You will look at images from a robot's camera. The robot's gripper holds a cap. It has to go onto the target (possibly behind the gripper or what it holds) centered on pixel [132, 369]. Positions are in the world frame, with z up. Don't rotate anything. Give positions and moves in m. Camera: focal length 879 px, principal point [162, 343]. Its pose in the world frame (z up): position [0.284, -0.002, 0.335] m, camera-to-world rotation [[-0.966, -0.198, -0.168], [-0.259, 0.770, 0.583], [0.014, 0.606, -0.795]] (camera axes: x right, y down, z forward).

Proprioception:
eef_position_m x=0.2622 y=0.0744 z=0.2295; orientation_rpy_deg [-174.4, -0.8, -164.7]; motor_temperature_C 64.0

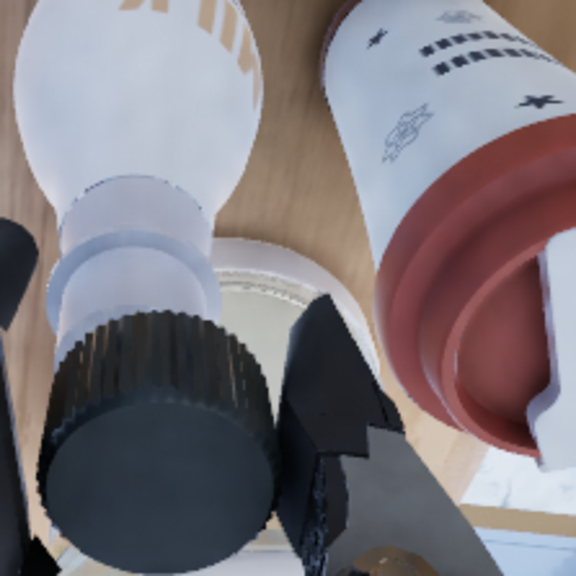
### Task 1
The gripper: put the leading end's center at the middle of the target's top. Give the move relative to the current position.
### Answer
x=0.0021 y=0.0088 z=-0.0178
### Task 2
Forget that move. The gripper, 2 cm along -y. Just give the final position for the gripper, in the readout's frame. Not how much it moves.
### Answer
x=0.2622 y=0.0544 z=0.2295
